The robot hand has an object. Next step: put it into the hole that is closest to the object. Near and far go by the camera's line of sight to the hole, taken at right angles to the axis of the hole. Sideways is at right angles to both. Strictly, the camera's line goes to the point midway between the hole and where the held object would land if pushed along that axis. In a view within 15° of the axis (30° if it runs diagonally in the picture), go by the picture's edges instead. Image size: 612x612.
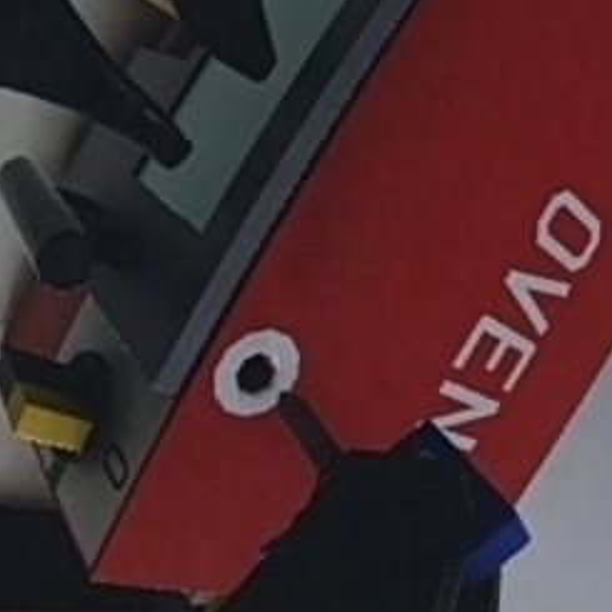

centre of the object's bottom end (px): [282, 394]
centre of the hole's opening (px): [257, 374]
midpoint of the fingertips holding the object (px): [431, 492]
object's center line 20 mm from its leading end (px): [325, 455]
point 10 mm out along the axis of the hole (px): [280, 397]
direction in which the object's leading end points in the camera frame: [-0.50, -0.47, 0.73]
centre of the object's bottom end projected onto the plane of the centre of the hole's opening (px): [259, 370]

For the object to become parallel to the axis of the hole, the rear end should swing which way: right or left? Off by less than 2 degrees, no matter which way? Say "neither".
right

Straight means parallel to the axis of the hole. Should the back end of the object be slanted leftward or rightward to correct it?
It should be slanted rightward.

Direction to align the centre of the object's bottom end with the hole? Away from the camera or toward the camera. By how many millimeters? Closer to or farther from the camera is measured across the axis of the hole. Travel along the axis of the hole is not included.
away, 0.4 mm

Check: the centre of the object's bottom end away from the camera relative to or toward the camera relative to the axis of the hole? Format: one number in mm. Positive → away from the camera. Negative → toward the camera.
-0.4
